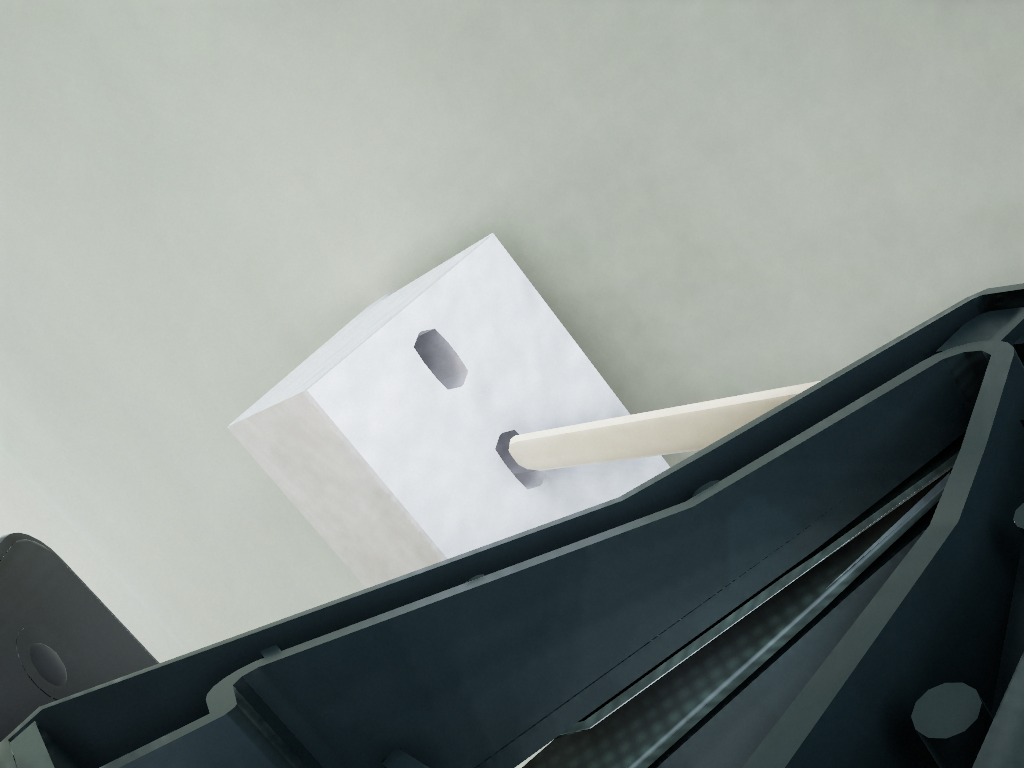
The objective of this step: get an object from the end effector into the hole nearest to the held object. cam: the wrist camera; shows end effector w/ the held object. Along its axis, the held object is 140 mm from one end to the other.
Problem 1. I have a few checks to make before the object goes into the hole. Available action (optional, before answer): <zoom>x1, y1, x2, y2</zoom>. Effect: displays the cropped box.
<zoom>420, 290, 660, 530</zoom>
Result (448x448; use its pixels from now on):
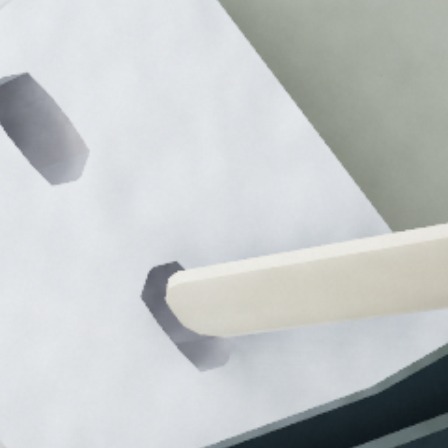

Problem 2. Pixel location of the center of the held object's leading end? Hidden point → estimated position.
(175, 308)

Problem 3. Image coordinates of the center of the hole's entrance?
(189, 316)

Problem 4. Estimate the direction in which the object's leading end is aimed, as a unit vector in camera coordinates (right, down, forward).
[-0.61, 0.15, 0.77]

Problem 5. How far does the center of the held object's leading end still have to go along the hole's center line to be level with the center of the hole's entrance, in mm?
2 mm

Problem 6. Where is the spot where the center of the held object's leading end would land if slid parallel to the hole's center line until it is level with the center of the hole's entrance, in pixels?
(164, 310)

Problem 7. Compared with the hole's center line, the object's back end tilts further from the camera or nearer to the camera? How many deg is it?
11° further

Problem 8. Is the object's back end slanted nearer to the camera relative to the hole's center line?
no

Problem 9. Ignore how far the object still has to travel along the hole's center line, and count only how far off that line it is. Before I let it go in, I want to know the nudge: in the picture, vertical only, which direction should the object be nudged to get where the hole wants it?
Down

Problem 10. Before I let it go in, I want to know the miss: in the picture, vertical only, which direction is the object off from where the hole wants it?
Up

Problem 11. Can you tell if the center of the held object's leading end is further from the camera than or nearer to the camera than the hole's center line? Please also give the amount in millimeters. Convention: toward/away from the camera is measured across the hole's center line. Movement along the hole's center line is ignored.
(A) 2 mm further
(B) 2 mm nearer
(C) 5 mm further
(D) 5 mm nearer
B

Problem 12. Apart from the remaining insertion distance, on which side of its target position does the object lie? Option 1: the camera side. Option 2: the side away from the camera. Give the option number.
1
